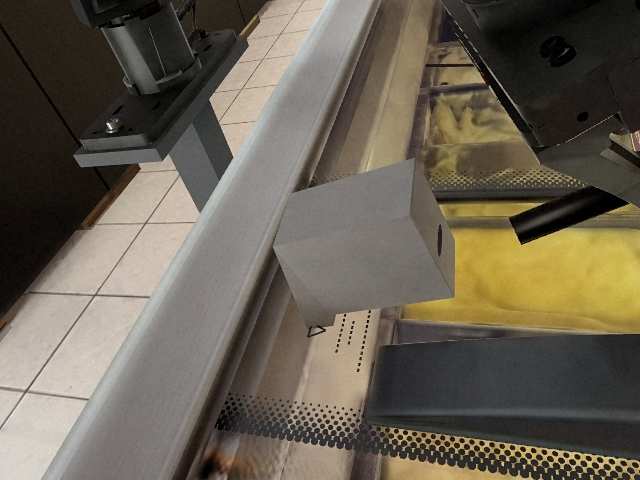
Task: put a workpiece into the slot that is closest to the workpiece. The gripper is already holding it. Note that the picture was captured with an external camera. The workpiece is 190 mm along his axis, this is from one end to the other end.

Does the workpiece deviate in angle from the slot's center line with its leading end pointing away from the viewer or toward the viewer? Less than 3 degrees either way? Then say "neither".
Toward
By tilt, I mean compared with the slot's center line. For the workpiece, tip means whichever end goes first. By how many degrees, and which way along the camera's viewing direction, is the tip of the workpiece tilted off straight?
8° toward the camera
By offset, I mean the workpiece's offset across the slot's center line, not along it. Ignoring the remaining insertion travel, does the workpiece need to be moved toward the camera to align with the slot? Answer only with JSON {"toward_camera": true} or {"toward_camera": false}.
{"toward_camera": true}
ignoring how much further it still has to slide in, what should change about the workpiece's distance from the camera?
make it closer
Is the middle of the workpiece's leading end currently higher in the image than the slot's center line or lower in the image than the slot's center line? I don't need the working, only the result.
Lower
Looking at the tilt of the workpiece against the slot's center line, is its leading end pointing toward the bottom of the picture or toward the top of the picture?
Down
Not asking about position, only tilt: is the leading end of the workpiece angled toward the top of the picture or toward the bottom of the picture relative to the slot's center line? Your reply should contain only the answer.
Down
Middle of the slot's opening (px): [439, 240]
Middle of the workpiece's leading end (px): [514, 231]
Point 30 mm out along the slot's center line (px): [514, 225]
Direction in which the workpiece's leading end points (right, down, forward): [-0.87, 0.38, 0.32]
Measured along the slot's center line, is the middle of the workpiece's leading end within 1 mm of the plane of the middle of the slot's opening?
No
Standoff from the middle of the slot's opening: 29 mm
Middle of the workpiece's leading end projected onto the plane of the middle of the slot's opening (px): [442, 245]
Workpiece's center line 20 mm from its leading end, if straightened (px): [570, 220]
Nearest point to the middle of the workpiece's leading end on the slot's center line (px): [512, 225]
